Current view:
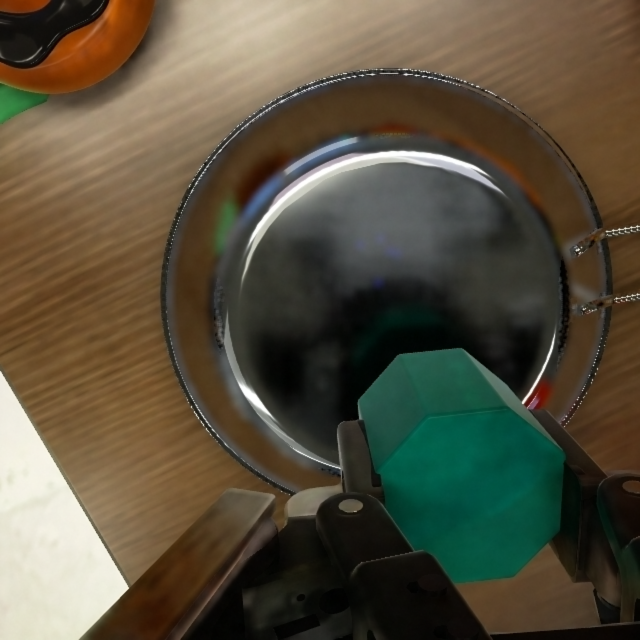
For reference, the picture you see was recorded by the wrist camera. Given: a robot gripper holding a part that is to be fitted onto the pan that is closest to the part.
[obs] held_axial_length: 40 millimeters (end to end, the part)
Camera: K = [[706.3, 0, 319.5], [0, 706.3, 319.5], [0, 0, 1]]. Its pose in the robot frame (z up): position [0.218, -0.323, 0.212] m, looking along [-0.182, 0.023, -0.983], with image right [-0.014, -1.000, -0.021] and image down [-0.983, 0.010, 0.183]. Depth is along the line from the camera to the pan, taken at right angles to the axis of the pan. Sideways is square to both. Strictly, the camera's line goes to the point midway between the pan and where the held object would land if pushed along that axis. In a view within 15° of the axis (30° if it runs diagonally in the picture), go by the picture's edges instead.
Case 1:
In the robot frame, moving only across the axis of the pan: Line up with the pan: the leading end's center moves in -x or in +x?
+x
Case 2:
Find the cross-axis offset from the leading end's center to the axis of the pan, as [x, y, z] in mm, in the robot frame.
[22.2, 10.2, 0.0]
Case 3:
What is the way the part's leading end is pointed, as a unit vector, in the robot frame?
[0.07, 0.05, -1.00]
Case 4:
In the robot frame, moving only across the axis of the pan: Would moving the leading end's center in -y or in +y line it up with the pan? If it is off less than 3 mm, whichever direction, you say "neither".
+y
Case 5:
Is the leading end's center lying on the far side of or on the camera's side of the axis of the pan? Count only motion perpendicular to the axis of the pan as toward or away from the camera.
far side
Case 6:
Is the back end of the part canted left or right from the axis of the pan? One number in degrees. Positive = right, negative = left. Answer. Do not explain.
1.4
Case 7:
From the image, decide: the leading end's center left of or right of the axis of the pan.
right
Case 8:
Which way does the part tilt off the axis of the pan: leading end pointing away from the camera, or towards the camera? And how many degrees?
towards, 4.9 degrees
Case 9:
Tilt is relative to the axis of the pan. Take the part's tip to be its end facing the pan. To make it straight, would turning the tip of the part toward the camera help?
No
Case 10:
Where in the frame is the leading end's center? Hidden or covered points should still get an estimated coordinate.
(433,421)
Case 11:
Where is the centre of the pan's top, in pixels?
(388,321)
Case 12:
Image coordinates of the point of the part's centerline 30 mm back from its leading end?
(461,476)
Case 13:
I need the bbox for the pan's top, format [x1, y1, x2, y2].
[221, 150, 556, 478]
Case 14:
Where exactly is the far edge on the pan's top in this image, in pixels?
(449,468)
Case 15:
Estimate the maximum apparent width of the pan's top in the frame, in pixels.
337 px
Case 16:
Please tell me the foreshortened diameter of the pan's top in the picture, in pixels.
328 px
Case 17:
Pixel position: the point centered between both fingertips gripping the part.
(442,449)
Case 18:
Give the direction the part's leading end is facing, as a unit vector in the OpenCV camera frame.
[-0.03, -0.25, 0.97]
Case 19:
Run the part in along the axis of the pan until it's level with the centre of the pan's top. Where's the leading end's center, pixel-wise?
(425,400)
